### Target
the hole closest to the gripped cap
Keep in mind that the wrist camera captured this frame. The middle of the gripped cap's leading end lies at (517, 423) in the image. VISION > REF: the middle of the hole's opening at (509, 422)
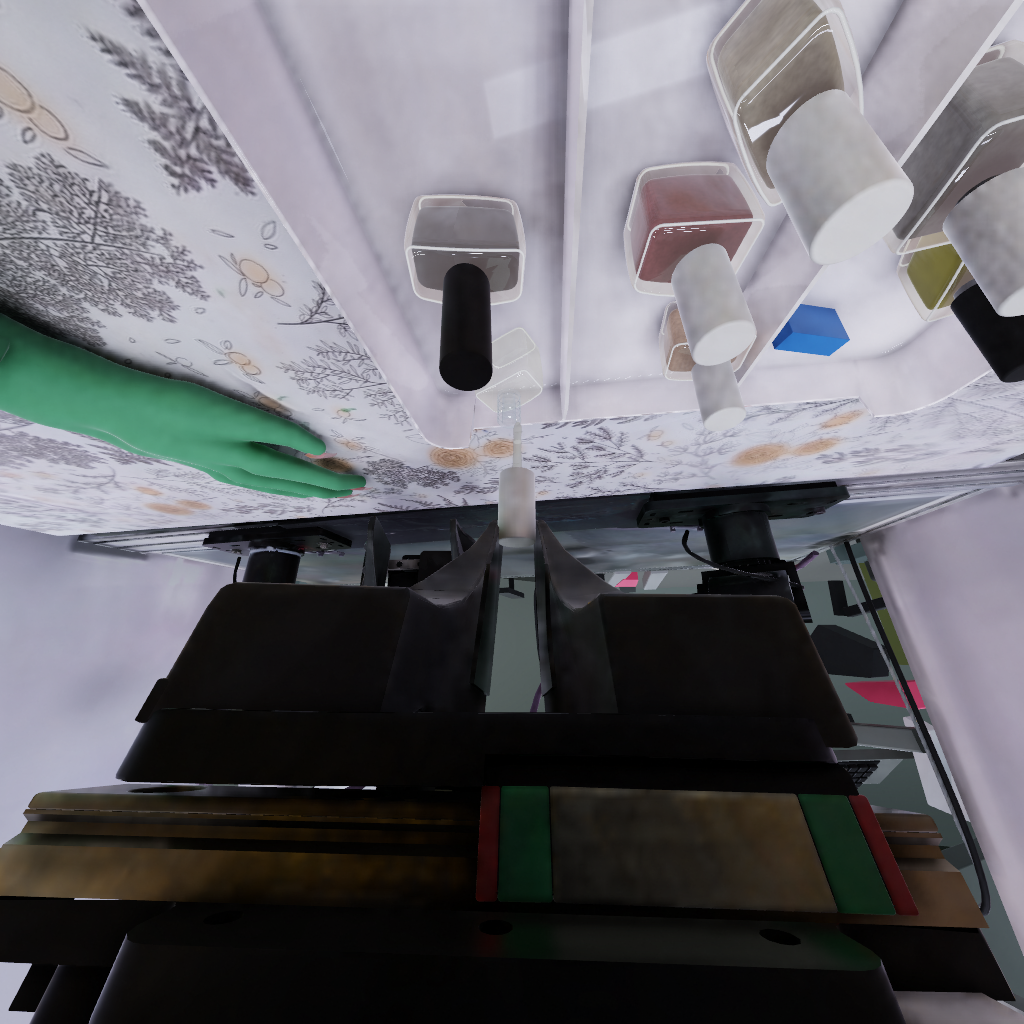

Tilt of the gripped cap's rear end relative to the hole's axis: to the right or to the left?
Left
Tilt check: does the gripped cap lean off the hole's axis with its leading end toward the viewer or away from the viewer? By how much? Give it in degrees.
Away, 1°
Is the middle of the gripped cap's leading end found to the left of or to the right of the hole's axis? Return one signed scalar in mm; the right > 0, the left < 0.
+3.9
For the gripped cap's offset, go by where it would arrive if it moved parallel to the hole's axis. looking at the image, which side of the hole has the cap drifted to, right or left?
right
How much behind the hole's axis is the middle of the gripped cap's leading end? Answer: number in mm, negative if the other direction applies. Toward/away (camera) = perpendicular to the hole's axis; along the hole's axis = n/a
-3.0
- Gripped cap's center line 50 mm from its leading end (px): (516, 525)
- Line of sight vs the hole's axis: 54°
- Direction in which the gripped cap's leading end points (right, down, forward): [0.01, -0.93, 0.36]
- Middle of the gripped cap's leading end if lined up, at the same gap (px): (509, 427)
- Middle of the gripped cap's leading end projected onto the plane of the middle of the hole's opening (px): (517, 418)
